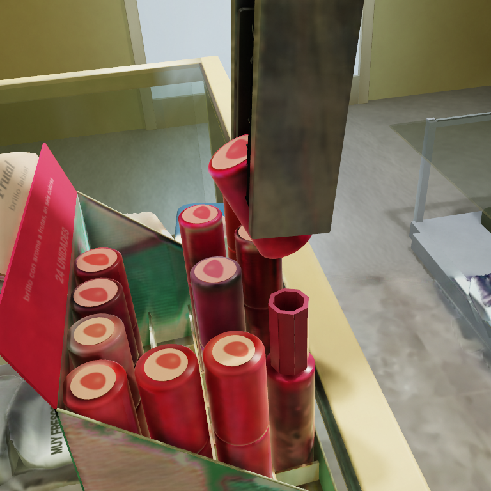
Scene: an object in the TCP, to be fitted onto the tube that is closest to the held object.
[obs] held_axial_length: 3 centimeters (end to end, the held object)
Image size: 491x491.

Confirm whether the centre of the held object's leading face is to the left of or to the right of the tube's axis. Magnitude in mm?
left, 0.3 mm
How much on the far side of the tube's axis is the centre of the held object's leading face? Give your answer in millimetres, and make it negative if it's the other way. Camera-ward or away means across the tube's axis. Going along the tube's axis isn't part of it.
-2.6
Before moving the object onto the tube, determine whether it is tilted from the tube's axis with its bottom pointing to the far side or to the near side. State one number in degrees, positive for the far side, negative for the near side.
5
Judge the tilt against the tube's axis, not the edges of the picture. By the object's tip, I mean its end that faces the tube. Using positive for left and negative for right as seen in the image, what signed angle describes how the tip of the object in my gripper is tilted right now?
-23°
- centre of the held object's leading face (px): (286, 237)
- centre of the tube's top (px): (288, 300)
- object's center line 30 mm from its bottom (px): (236, 152)
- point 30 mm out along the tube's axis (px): (286, 217)
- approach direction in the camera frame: [0.06, 0.83, 0.56]
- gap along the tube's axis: 25.0 mm
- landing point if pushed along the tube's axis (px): (287, 306)
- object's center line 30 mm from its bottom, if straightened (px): (283, 136)
